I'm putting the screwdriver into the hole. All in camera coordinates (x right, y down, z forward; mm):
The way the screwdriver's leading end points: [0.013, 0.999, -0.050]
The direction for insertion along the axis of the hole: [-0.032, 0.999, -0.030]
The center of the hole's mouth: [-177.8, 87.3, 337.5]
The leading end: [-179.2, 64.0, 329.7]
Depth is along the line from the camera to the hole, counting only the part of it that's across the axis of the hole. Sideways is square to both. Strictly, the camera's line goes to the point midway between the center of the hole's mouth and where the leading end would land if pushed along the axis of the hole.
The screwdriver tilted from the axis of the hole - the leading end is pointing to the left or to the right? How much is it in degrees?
1.7° right

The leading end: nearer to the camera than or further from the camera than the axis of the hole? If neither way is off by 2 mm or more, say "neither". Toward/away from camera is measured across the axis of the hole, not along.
nearer

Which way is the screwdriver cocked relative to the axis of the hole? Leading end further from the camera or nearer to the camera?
nearer

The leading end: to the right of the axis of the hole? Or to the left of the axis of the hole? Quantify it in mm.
5.8 mm left
